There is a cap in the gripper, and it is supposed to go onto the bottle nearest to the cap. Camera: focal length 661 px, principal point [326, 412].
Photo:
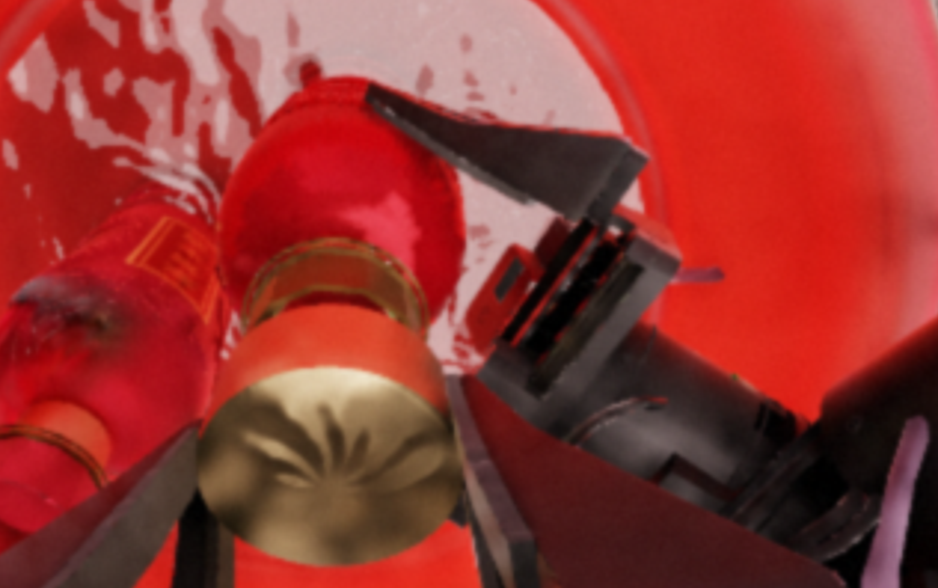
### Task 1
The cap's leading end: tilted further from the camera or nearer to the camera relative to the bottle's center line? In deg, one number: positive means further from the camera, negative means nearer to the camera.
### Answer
-2.9

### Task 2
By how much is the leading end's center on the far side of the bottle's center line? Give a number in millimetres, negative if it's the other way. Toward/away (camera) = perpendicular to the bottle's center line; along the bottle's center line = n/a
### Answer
-2

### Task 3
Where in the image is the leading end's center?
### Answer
[332, 406]

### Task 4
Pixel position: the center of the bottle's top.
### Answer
[332, 368]

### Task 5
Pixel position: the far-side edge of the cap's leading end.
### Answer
[327, 489]

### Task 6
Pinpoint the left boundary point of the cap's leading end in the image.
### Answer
[217, 400]

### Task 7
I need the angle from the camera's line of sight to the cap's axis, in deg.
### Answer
36.8 deg

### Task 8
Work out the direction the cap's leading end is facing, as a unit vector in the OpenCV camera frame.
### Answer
[0.03, -0.61, 0.79]

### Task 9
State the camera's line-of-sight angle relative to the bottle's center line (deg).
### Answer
30.7 deg

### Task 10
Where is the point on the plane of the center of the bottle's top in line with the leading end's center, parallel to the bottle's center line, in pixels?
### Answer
[335, 361]

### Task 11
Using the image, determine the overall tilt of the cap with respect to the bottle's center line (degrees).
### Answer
3.0 deg
